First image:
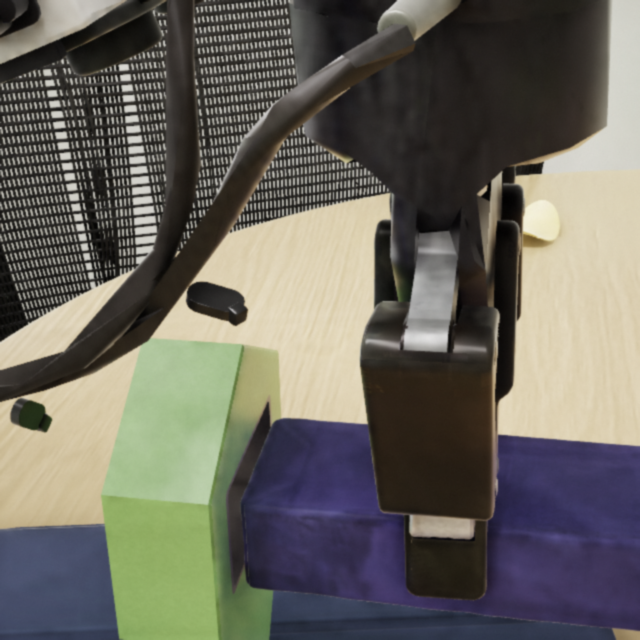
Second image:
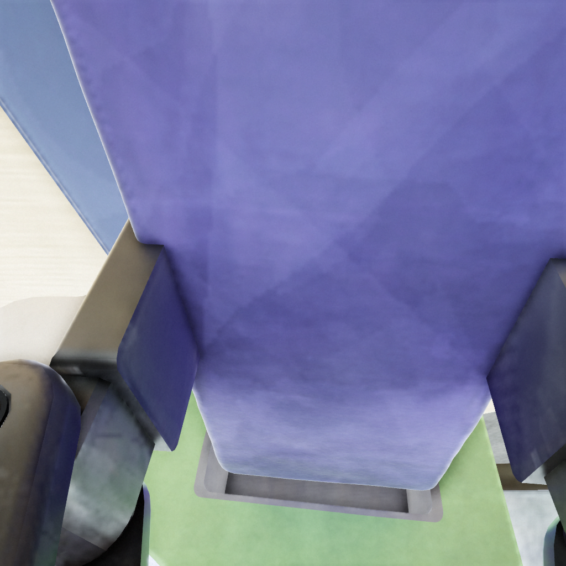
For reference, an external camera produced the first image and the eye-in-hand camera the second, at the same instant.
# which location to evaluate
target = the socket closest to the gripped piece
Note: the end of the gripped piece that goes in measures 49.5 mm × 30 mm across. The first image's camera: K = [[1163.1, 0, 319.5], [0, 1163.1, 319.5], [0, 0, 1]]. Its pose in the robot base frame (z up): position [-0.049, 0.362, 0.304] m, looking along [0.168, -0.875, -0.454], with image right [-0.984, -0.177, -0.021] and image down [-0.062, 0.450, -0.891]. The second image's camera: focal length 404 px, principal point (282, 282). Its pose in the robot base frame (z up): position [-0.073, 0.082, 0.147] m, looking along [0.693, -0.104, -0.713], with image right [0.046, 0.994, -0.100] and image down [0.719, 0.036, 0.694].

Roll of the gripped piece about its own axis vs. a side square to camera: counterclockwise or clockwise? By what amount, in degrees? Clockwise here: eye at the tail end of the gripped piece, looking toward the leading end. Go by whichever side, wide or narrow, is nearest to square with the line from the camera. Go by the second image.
Counterclockwise, 3 deg
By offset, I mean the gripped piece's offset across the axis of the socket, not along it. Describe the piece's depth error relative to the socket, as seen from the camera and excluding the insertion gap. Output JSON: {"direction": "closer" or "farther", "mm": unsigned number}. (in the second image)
{"direction": "farther", "mm": 1}
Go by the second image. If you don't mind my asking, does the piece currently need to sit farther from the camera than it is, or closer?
closer
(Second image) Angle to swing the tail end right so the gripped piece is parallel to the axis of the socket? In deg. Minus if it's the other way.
-1
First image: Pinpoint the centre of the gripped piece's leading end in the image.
(257, 498)
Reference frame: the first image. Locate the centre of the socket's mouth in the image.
(252, 489)
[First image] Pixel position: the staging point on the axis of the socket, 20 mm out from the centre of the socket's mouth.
(317, 494)
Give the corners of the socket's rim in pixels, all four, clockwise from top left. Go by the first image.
(269, 397), (273, 485), (234, 589), (227, 494)
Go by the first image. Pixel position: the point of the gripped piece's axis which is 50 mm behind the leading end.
(423, 513)
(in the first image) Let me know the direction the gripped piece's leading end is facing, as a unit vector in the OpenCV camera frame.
[-0.98, -0.07, 0.18]
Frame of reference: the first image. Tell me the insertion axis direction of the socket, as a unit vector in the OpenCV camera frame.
[-0.98, -0.06, 0.17]
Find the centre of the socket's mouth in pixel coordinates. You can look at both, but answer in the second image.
(316, 432)
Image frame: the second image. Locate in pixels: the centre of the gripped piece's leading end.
(325, 424)
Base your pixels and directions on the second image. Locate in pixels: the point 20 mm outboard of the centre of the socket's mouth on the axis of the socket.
(317, 391)
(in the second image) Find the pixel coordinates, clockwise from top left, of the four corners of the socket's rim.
(228, 370), (414, 382), (433, 515), (199, 492)
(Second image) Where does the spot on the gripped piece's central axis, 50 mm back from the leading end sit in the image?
(337, 283)
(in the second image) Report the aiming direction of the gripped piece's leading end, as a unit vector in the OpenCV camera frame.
[0.04, 0.72, 0.70]
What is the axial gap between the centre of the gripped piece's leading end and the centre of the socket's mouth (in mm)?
2 mm
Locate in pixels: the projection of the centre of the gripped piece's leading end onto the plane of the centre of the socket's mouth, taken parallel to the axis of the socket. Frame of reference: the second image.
(325, 428)
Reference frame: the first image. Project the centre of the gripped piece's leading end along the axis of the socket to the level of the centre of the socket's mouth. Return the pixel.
(250, 497)
